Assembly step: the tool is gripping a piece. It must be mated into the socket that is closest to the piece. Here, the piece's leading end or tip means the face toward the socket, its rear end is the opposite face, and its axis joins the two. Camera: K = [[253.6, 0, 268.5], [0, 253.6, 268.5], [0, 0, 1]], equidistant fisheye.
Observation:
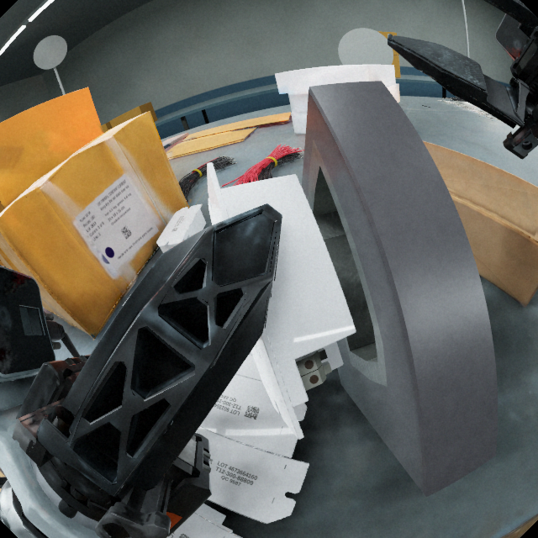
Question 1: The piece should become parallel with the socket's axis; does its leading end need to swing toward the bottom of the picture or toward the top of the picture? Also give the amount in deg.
3° down
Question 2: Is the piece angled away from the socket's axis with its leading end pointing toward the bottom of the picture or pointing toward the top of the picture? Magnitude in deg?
3° up
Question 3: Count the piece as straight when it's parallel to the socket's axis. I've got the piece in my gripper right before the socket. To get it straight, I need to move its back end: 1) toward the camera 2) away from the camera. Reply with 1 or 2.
2
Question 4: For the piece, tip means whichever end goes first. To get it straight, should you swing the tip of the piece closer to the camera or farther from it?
closer
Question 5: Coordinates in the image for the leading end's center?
(311, 280)
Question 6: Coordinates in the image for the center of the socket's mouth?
(340, 273)
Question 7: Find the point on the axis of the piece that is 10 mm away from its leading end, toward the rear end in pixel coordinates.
(286, 289)
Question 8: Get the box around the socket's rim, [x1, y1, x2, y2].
[310, 165, 383, 371]
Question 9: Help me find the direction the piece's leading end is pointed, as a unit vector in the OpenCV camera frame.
[0.93, -0.28, 0.25]
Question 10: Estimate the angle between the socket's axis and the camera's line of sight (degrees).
76
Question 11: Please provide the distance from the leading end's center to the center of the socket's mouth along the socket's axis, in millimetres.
11
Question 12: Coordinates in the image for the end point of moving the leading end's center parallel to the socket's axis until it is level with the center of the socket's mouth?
(340, 272)
